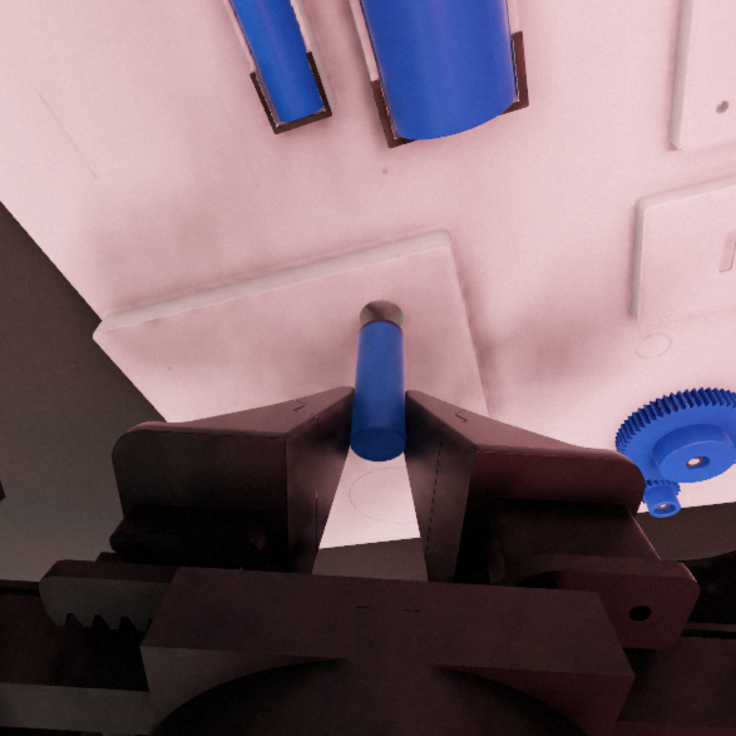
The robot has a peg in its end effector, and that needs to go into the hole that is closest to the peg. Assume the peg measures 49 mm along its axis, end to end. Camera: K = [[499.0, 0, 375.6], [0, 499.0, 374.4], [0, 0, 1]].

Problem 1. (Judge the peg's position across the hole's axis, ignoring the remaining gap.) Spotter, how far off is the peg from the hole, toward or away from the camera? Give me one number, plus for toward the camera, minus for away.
+5 mm
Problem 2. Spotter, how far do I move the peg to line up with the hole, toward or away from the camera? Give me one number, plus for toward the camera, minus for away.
-5 mm
